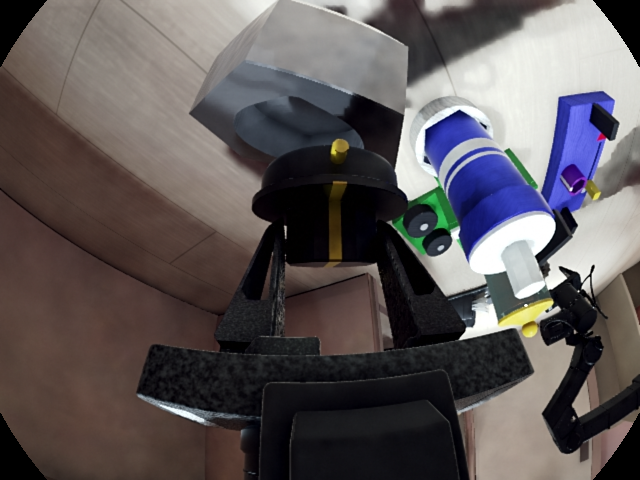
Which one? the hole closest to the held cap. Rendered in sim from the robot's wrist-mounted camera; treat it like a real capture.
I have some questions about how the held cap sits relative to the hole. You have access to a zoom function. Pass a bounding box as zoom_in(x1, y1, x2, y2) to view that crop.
zoom_in(190, 20, 570, 400)
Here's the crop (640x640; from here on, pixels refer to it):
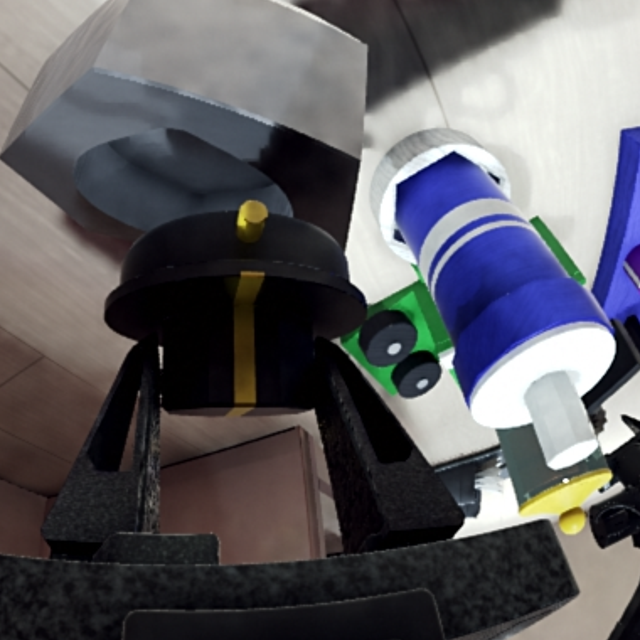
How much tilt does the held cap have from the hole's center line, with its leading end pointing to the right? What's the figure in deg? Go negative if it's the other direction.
-11
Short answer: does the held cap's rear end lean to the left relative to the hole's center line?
no
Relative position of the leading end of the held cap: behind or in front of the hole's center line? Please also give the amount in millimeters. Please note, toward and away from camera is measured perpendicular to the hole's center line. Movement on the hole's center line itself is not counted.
13.1 mm in front
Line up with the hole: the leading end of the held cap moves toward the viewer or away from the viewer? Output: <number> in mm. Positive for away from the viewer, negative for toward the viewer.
13.1
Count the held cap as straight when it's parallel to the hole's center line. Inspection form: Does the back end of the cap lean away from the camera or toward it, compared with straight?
The back end leans 7° toward the camera.
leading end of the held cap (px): (234, 264)
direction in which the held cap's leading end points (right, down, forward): [0.00, -0.99, 0.16]
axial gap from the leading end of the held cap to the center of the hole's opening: 23.1 mm
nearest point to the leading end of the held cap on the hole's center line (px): (165, 261)
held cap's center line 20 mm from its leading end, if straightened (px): (222, 325)
